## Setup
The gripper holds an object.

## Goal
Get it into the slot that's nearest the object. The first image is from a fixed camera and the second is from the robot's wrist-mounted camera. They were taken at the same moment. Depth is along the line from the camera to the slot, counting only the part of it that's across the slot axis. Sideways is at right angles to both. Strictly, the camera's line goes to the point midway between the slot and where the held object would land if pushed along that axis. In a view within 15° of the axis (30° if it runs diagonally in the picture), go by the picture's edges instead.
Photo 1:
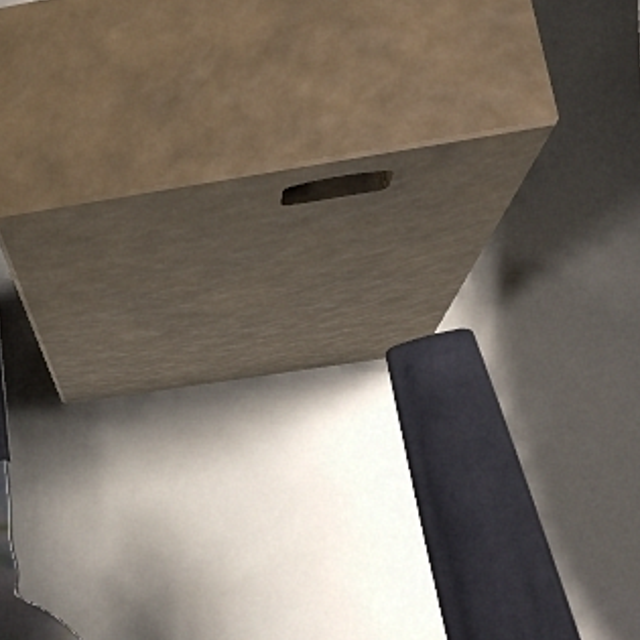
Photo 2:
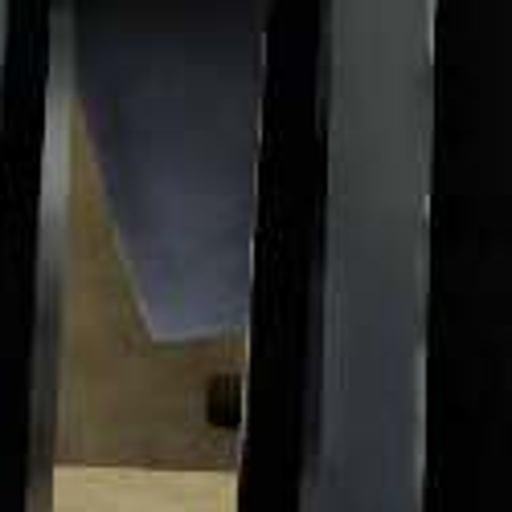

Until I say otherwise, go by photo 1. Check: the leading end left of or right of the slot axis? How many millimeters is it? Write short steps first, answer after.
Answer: Leading end at (426, 337), slot at (336, 187)
Gap along the axis ≈ 18.2 mm
Pushed straight in, it lands at (395, 182)
Its miss has a component of 59.4 px right
Scale that way ≈ 9.69 px/mm
Offset = 59.4 / 9.69 = 6.1 mm
Answer: Right, 6.1 mm
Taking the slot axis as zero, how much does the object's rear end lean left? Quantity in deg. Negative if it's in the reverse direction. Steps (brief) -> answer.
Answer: Leading end at (426, 337)
20 mm back along its center line: (475, 511)
If it were straight, that would be at (463, 521)
The difference has a component of 13.1 px right
At about 10.65 px/mm, that's 13.1 / 10.65 = 1.2 mm
Its rear end leans asin(1.2 / 20) = 3° that way, so its leading end points left
Answer: -3
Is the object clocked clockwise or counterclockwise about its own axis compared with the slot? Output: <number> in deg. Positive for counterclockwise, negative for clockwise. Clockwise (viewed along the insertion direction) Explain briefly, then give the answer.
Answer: Across its leading end, its midline runs from (383, 348) to (471, 326)
Matched to the slot, that would run from (383, 344) to (470, 330)
So it's rolled about 12° counterclockwise
Answer: 12
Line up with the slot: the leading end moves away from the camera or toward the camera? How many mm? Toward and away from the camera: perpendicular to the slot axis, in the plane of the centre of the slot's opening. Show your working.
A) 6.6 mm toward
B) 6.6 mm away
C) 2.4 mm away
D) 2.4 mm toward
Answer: Photo 1: leading end at (426, 337), slot at (336, 187)
Photo 2: leading end at (203, 317), slot at (272, 405)
Let g be the gap along the axis, d the offset away from photo 1's camera, and s the offset to the right in photo 1
s ≈ 6.1 mm
In photo 1 it looks 17.5 mm out along the axis: 0.91 g + 0.41 d - 0.01 s = 17.5
In photo 2 it looks 6.5 mm out along the axis: 0.33 g + 0.9 d - 0.27 s = 6.5
Solving: g = 18.2 mm, d = 2.4 mm
Answer: D
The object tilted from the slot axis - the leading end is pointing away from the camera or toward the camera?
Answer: Away
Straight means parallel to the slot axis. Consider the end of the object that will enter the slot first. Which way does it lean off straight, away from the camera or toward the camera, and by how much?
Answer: Away from the camera, 10°
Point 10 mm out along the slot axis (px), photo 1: (352, 271)
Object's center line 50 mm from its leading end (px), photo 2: (194, 181)
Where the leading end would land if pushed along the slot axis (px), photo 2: (199, 390)
